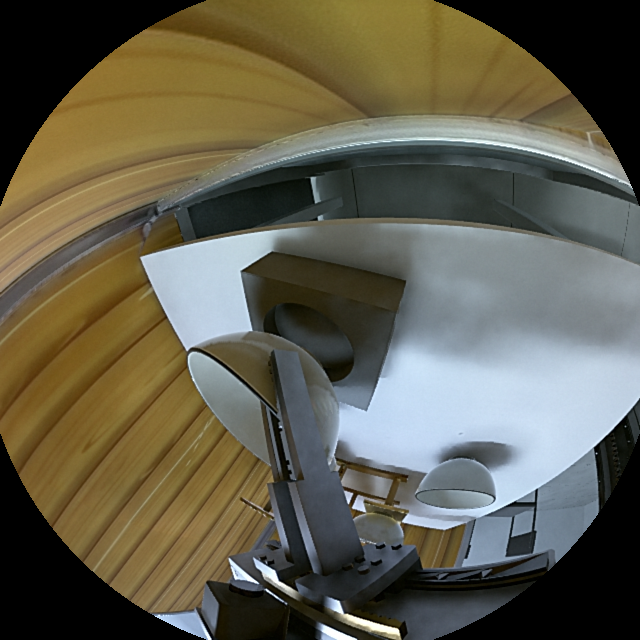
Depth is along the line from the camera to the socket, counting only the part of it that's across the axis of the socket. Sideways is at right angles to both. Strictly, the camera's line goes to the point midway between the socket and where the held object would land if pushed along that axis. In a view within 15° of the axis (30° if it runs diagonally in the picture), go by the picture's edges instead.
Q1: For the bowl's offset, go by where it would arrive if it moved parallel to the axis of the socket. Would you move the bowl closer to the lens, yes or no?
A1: Yes
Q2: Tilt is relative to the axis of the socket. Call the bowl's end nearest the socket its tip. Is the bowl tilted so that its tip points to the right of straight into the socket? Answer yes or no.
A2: yes
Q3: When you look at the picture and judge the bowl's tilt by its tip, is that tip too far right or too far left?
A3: The tip is too far right.
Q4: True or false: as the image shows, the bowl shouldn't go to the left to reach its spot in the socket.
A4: False
